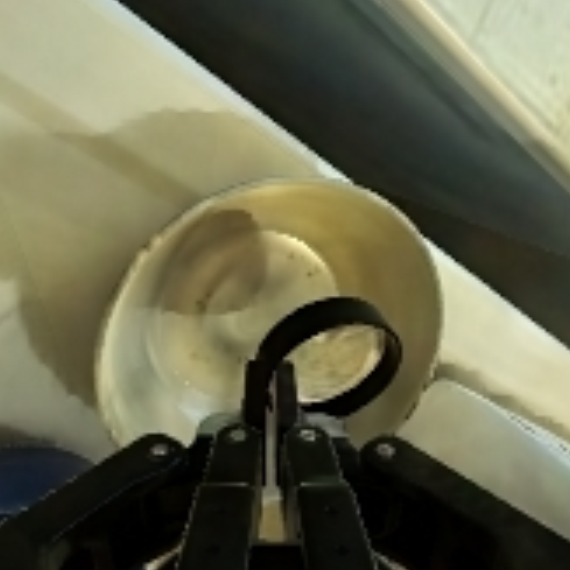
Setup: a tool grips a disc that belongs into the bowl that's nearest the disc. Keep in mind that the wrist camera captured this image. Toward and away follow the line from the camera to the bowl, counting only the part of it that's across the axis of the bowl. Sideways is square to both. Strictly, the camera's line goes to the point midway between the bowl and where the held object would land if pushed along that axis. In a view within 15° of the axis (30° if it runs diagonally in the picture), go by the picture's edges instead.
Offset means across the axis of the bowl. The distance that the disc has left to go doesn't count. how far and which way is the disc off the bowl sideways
13.1 mm right

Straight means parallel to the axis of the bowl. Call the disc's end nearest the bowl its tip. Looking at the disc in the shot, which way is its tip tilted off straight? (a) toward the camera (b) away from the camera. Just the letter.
a

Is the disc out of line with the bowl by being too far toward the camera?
Yes

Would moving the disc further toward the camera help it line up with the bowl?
No

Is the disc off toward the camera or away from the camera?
toward the camera

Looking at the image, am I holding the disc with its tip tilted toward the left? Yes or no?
No

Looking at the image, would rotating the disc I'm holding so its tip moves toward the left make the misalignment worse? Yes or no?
No
